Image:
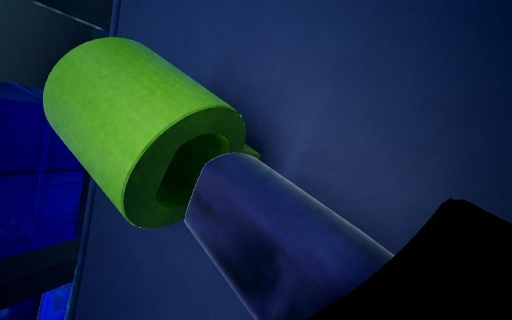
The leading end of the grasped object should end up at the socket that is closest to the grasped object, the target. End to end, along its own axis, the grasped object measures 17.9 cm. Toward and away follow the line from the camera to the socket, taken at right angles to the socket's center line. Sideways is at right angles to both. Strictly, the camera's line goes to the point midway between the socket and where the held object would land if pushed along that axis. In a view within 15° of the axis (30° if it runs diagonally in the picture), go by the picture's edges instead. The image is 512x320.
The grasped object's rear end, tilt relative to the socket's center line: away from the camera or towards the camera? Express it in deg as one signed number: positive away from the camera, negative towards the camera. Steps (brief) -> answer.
If it were straight, the grasped object would be seen about 67° from end-on
It's seen about 48° from end-on
Its rear end leans 67 - 48 = 19° towards the camera, so its leading end points away from the camera
Answer: -19
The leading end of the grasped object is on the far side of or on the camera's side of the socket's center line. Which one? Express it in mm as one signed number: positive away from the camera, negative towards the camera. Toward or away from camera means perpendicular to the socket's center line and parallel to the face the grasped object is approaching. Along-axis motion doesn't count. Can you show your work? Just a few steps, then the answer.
Leading end at (225, 192), socket at (195, 171)
Gap along the axis ≈ 14.1 mm
Pushed straight in, it lands at (199, 170)
Its miss has a component of 2.4 px away from the camera
Scale that way ≈ 1.38 px/mm
Offset = 2.4 / 1.38 = 1.7 mm
Answer: 1.7
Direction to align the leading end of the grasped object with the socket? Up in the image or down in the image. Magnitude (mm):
down, 1.7 mm
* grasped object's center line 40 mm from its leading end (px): (307, 272)
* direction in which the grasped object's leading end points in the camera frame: [-0.61, -0.43, 0.66]
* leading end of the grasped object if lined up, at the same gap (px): (220, 195)
